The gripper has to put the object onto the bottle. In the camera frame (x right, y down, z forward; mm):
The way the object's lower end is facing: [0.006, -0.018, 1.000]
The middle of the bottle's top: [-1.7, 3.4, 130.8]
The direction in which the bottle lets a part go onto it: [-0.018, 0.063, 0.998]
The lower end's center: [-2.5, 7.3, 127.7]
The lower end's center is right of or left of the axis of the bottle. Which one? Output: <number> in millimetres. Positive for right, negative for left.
-1

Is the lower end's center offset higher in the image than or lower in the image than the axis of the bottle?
Lower

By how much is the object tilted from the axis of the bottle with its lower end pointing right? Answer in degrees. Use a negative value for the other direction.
1

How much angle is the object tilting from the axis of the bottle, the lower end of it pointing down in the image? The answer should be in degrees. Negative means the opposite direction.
-5
